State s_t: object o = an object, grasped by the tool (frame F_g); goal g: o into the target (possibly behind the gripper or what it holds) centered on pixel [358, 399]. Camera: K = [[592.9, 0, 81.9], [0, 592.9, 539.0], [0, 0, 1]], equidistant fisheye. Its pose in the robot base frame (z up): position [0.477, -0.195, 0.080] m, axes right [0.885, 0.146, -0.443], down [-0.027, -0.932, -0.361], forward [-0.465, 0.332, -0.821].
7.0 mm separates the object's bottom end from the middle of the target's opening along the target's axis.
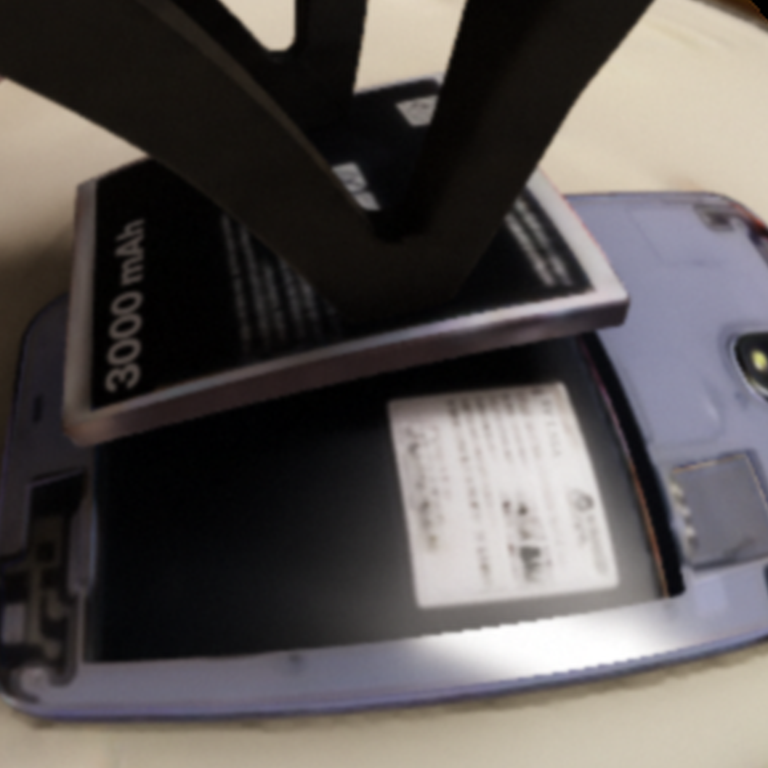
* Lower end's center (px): [304, 227]
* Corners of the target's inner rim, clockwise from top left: [101, 296], [530, 212], [689, 596], [82, 665]
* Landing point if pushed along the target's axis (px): [312, 258]
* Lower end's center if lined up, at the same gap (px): [355, 369]
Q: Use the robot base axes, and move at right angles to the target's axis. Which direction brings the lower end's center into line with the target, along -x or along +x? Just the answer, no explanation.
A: +x
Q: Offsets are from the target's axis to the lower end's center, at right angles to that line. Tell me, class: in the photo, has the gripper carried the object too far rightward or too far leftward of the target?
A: It has carried it too far leftward.
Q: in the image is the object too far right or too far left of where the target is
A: too far left
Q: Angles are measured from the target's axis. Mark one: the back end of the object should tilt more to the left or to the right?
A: right
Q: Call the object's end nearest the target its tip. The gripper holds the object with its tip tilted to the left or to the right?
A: The tip is tilted to the right.
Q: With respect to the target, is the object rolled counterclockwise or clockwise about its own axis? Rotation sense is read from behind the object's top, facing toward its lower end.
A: Counterclockwise
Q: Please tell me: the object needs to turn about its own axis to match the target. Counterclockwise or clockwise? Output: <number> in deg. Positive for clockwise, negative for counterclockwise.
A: 2
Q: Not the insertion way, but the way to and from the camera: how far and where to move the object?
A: 29.3 mm closer to the camera
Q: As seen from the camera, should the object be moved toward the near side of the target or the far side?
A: near
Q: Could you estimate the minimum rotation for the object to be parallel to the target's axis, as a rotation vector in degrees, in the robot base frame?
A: [0, 4, 0]
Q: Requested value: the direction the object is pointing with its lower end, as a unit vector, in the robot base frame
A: [0.06, 0.01, -1.00]
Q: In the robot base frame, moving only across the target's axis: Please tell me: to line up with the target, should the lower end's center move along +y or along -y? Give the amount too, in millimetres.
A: 29.1 mm -y
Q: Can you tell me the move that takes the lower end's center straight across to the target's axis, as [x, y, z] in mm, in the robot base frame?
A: [4.6, -29.1, 0.0]
